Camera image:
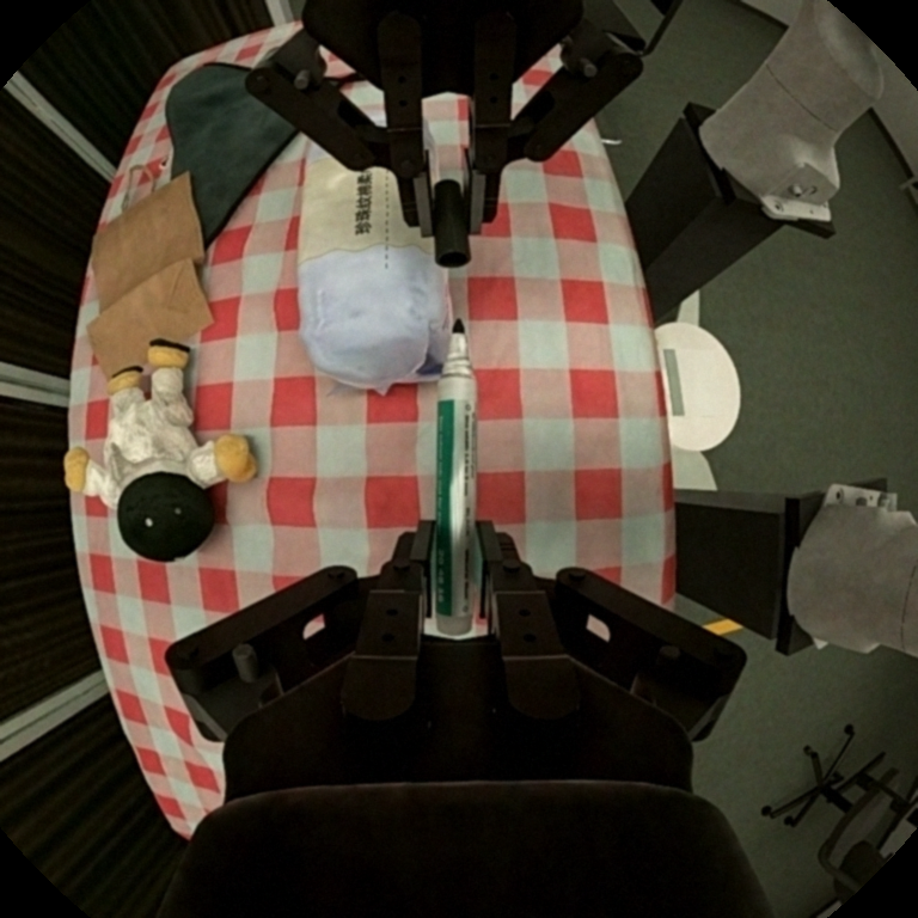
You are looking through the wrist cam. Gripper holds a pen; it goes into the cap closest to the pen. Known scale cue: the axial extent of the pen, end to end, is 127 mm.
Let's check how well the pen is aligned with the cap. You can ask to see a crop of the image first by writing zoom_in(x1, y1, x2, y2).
zoom_in(340, 210, 520, 390)
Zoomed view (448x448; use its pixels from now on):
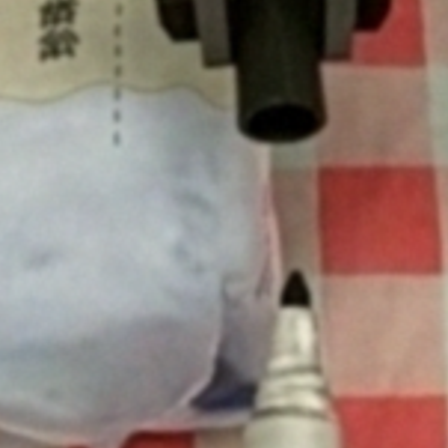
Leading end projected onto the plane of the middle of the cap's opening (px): (282, 115)
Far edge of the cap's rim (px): (283, 140)
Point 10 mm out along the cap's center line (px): (286, 172)
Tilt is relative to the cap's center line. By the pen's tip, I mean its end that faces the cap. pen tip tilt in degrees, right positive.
5
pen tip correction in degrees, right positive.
-5
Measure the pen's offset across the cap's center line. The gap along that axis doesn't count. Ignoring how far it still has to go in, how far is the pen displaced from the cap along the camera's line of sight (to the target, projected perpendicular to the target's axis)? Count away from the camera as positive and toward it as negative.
-3.0 mm
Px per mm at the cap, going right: 5.7
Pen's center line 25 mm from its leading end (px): (293, 417)
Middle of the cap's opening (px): (282, 123)
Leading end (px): (295, 271)
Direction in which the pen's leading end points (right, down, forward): [0.01, -1.00, 0.03]
